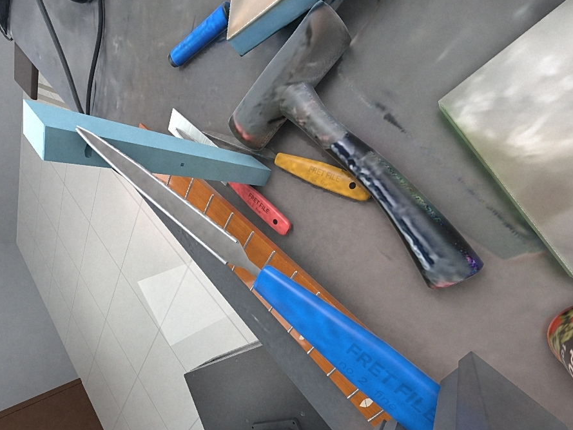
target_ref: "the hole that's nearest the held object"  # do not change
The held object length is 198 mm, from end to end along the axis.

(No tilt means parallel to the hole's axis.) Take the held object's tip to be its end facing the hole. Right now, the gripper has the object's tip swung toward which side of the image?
Left

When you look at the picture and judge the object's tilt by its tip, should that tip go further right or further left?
The tip should go further right.

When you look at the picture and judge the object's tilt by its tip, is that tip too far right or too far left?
The tip is too far left.

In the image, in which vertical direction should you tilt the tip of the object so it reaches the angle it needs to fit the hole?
Down

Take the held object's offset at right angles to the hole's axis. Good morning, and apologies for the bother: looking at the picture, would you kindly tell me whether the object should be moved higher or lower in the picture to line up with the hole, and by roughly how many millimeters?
Lower, by 10.9 mm
